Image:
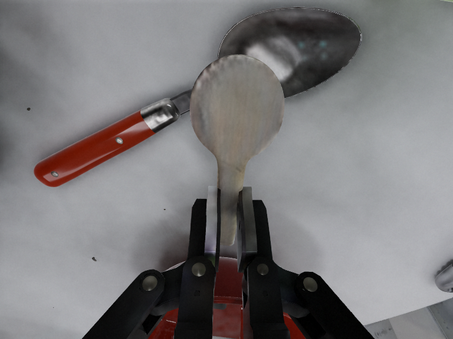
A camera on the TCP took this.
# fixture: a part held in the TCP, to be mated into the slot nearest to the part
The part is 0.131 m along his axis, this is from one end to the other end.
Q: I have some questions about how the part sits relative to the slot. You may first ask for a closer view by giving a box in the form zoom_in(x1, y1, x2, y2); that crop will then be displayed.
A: zoom_in(120, 159, 300, 339)
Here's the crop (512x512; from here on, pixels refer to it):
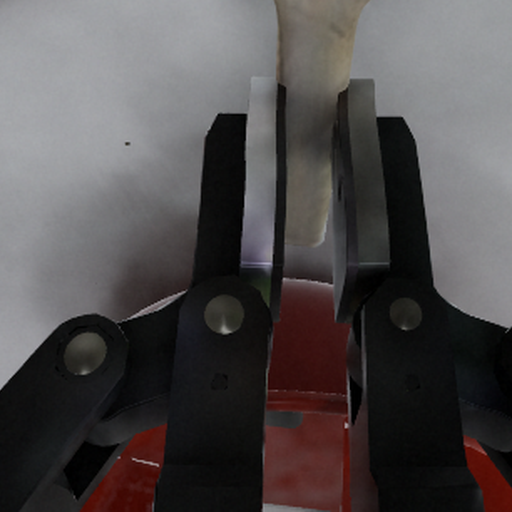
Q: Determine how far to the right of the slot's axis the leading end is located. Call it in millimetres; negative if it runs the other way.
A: 0
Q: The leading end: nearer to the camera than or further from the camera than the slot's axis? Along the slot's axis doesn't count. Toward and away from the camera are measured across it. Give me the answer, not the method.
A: further
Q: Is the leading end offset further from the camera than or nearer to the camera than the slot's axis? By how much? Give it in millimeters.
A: further, 9 mm
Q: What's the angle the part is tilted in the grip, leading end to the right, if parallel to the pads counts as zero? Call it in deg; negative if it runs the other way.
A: 0
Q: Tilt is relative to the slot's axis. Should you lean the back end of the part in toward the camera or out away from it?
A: away
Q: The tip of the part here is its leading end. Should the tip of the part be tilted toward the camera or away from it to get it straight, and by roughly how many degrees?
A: Toward the camera, 13°
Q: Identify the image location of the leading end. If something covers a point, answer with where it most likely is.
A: (295, 236)
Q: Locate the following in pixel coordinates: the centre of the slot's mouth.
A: (277, 414)
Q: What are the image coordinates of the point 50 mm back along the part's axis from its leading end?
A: (307, 121)
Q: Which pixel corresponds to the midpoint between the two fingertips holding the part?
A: (307, 100)
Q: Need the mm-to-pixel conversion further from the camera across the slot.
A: 3.6
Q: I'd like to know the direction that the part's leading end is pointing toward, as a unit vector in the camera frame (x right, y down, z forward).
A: [-0.05, 0.64, 0.77]
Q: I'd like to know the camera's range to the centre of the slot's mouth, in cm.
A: 24.2 cm
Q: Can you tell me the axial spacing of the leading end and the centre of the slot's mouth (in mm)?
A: 69 mm
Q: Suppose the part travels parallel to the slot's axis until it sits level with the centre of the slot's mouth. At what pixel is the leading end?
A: (281, 383)
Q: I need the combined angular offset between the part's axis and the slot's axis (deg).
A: 13°
